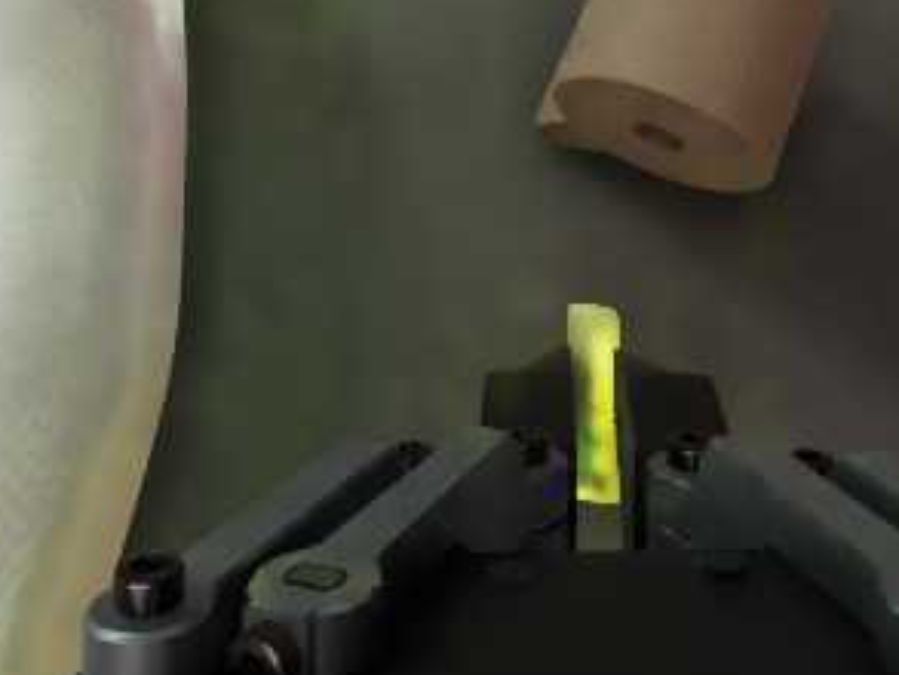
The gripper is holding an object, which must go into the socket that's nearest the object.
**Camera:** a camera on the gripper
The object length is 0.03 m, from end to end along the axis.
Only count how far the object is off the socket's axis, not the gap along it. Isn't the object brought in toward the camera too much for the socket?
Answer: Yes
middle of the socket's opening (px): (659, 136)
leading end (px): (591, 303)
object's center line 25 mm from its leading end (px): (593, 468)
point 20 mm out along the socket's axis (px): (618, 240)
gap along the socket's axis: 32.2 mm
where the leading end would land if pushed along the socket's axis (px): (659, 130)
